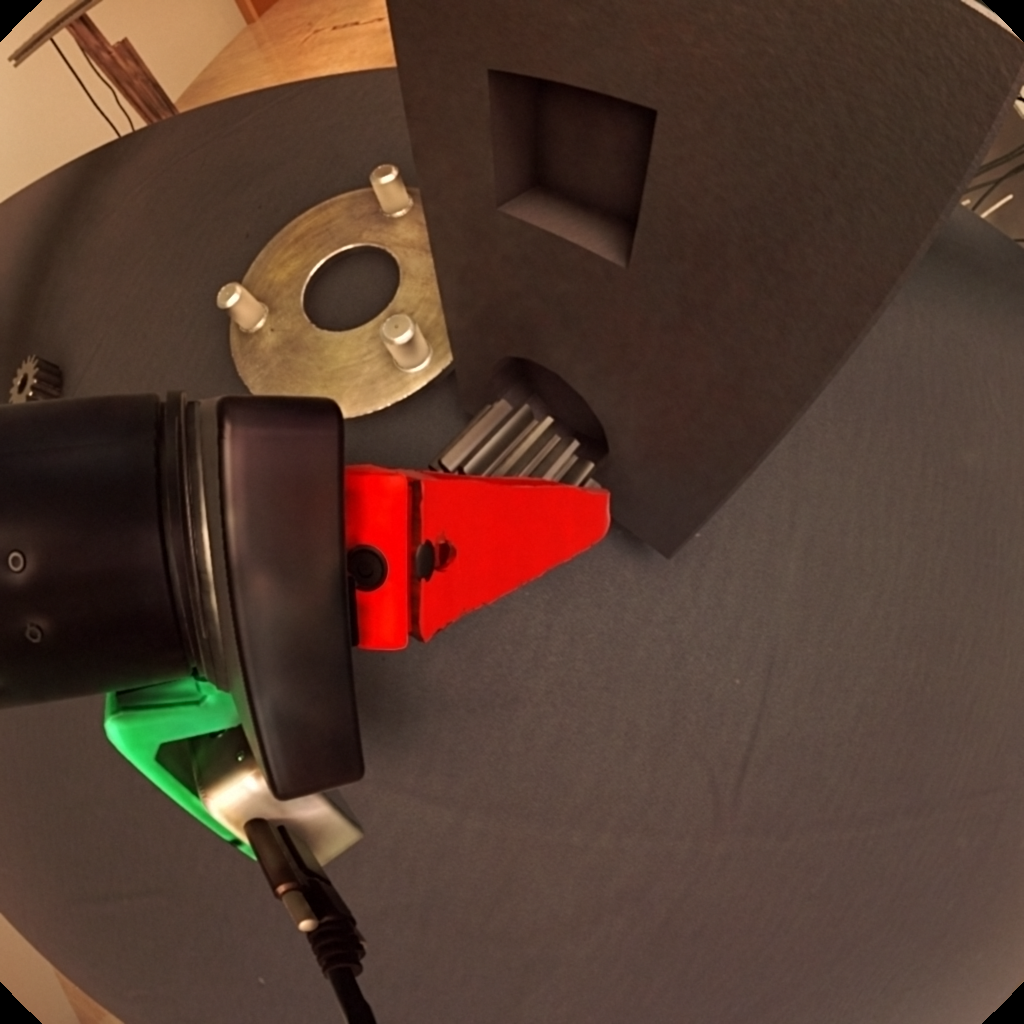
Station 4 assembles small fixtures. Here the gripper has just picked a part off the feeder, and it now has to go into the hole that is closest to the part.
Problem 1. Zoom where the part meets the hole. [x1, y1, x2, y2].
[380, 280, 670, 570]
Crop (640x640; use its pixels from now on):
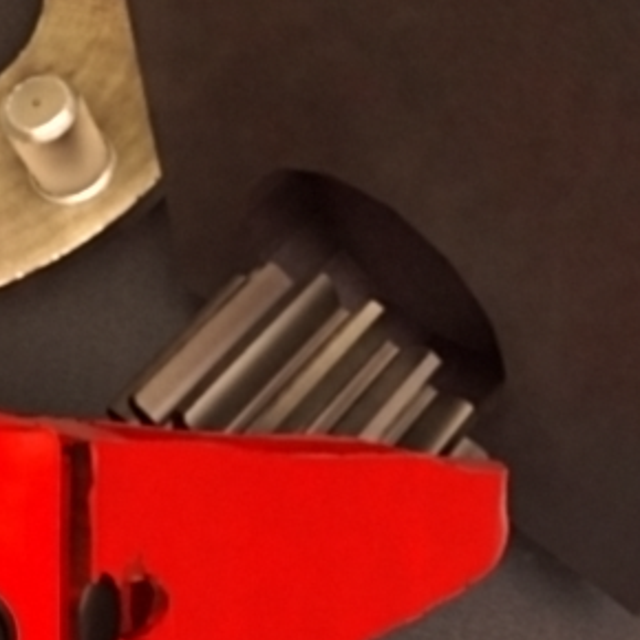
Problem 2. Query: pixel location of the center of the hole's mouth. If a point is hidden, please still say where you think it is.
(369, 300)
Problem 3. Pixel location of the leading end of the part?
(352, 388)
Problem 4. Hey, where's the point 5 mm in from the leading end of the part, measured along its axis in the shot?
(329, 414)
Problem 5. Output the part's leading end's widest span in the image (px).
324 px
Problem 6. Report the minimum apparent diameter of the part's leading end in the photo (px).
148 px
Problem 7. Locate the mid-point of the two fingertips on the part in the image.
(334, 450)
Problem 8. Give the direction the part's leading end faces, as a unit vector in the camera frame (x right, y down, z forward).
[0.61, -0.71, 0.34]
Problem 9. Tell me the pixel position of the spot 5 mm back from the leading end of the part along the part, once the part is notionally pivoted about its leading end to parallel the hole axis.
(328, 414)
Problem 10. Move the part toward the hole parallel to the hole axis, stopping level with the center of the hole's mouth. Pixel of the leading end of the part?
(395, 342)
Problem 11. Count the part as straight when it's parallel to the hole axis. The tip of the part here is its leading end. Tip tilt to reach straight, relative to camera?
5° toward the camera.
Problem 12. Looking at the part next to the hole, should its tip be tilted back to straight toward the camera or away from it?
Its tip should be tilted back toward the camera.
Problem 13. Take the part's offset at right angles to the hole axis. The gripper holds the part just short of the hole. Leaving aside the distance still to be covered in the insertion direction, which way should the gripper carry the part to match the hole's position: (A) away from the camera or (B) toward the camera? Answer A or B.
B
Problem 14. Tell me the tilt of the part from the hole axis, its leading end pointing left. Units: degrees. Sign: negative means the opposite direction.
1
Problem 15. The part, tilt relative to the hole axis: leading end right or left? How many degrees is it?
left, 1 degree
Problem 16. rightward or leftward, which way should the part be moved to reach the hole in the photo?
leftward
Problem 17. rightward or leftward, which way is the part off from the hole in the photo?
rightward
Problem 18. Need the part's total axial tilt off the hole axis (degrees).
5 degrees
